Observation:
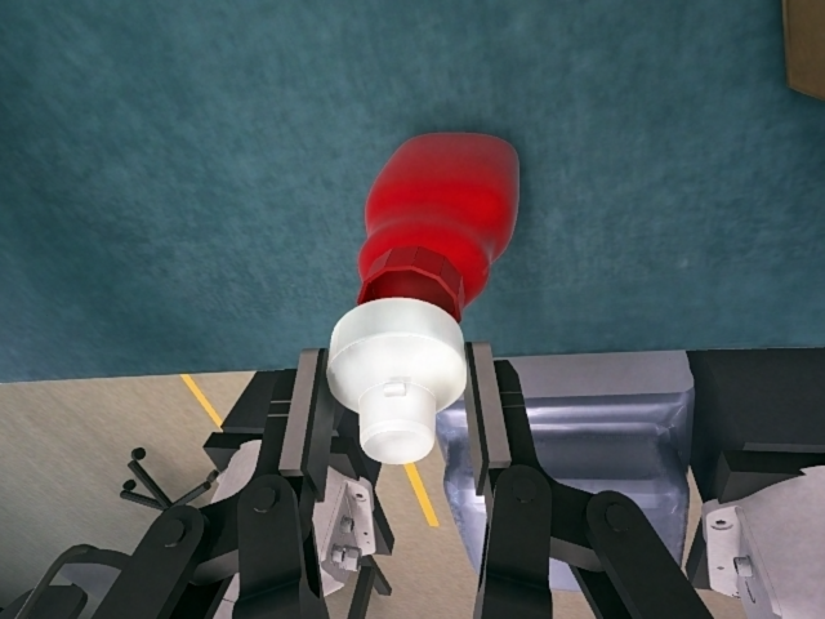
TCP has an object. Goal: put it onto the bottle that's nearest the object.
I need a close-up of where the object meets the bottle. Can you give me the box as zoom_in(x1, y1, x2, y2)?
zoom_in(230, 170, 550, 490)
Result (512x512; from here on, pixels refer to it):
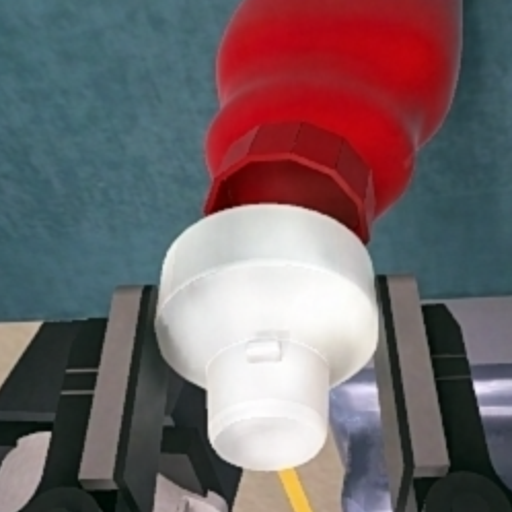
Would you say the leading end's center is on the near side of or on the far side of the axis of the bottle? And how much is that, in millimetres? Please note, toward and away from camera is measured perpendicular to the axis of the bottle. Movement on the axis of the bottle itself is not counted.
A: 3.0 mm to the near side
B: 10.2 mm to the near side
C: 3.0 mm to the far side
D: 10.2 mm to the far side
C
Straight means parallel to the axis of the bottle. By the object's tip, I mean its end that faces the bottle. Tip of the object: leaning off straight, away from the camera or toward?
Toward
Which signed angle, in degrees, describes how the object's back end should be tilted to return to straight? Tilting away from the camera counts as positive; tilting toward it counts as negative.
-4°
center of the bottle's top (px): [285, 225]
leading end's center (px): [268, 279]
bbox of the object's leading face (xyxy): [162, 202, 372, 341]
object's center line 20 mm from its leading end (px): [268, 364]
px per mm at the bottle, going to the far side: 3.7
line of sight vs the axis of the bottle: 39°
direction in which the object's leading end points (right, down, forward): [-0.02, -0.70, 0.72]
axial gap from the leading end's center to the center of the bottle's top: 14.2 mm
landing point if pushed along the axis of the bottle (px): [282, 235]
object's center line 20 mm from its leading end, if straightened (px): [243, 353]
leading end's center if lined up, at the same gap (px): [271, 268]
